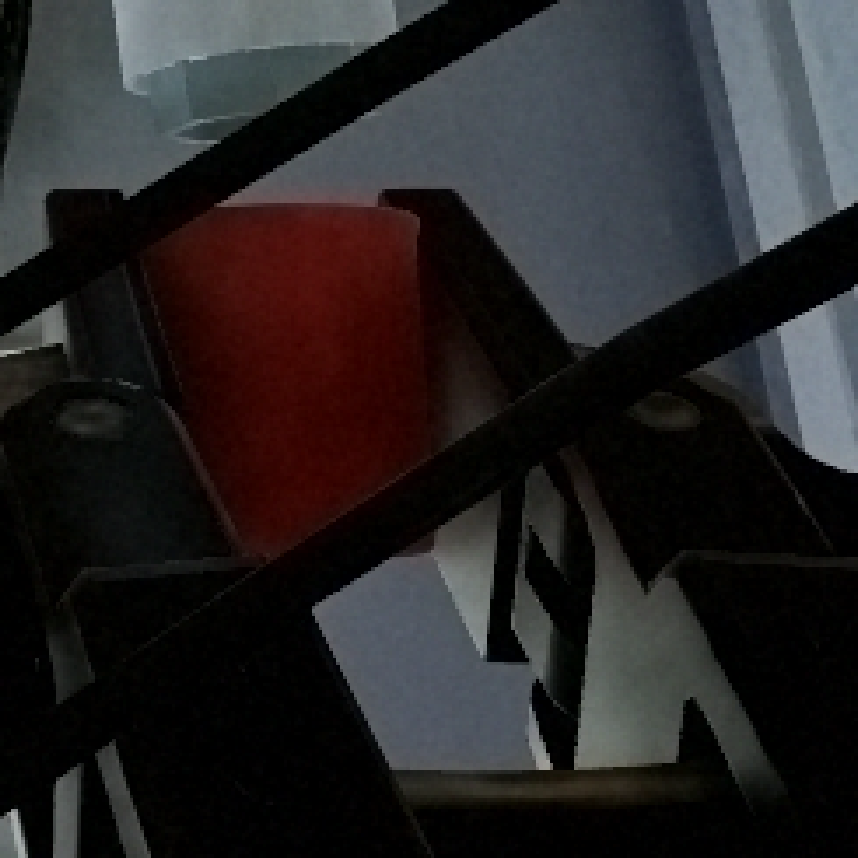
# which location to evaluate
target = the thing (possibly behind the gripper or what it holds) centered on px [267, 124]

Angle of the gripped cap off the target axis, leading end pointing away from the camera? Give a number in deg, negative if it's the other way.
2
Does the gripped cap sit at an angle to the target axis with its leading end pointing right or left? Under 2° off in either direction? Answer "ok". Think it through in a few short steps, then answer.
Leading end at (258, 224)
20 mm back along its center line: (273, 470)
If it were straight, that would be at (291, 469)
The difference has a component of 17.8 px left
At about 12.43 px/mm, that's 17.8 / 12.43 = 1.4 mm
Its tail end leans asin(1.4 / 20) = 4° that way, so its leading end points right
Answer: Right
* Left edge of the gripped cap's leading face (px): (101, 230)
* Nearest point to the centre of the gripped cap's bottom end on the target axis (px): (280, 221)
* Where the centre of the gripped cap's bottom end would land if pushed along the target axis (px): (245, 127)
